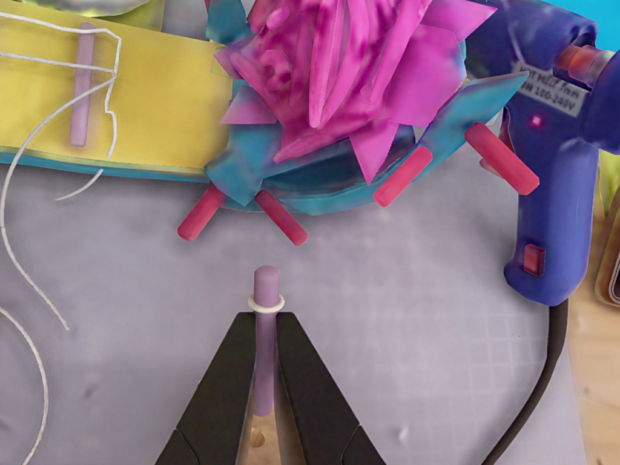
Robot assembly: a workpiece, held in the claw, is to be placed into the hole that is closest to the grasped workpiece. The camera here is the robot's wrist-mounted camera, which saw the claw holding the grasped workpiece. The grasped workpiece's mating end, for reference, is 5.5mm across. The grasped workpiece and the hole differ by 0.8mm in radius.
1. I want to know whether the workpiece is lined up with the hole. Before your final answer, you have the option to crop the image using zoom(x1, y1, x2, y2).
zoom(150, 265, 350, 465)
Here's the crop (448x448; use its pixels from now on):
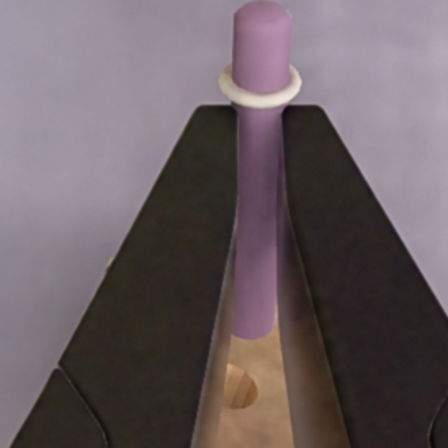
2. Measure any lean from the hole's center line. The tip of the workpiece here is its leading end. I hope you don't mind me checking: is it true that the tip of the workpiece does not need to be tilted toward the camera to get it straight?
No
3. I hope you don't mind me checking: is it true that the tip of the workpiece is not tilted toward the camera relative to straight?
Yes
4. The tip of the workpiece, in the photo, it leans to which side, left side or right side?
right
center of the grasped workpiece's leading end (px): [249, 326]
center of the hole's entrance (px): [227, 385]
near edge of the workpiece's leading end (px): [243, 345]
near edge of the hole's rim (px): [218, 405]
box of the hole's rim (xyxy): [196, 362, 257, 409]
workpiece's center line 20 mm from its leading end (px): [255, 179]
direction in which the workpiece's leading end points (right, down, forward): [-0.07, 0.89, 0.44]
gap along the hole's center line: 8.4 mm
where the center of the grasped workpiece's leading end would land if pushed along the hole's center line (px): [225, 386]
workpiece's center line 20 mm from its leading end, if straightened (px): [310, 172]
